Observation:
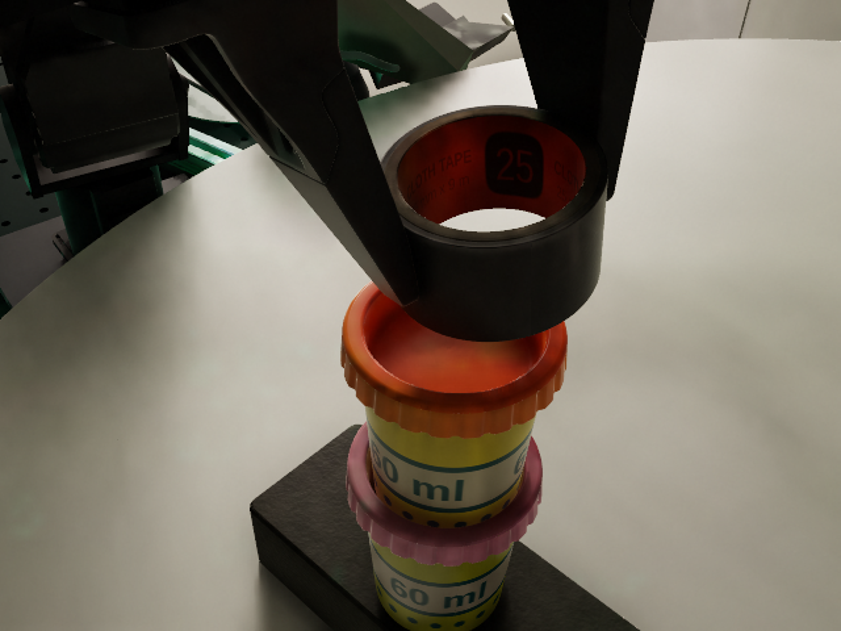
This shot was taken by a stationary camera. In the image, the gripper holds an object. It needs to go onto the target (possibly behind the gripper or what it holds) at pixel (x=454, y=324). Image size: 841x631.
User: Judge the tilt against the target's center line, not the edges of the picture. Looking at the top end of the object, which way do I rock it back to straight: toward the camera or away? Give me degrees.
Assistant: Away from the camera, 5°
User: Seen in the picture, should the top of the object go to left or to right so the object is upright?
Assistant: right
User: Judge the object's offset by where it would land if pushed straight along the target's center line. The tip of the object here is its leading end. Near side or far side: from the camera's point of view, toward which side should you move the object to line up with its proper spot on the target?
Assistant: Near side
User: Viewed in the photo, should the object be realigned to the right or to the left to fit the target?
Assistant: Left
